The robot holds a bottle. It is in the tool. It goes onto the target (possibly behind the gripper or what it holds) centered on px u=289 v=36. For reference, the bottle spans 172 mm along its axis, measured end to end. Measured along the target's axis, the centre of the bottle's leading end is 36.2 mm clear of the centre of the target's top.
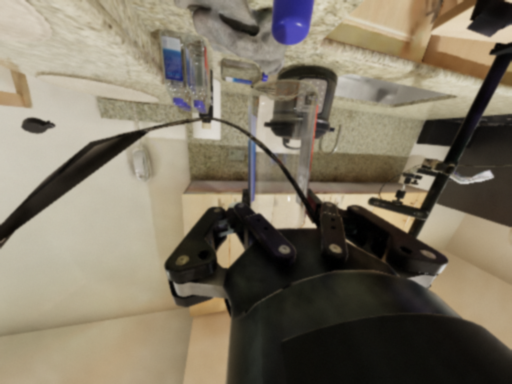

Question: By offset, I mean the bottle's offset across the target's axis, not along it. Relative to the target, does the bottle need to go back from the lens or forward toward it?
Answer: Forward toward the lens, 4.2 mm.

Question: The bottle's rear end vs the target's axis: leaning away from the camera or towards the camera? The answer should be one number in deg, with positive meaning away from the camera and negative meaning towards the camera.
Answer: -3

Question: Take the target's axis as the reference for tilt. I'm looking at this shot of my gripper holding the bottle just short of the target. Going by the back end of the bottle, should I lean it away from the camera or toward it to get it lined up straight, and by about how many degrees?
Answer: Away from the camera, 3°
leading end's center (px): (282, 89)
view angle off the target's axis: 64 deg
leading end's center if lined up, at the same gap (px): (283, 88)
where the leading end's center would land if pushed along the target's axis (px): (287, 39)
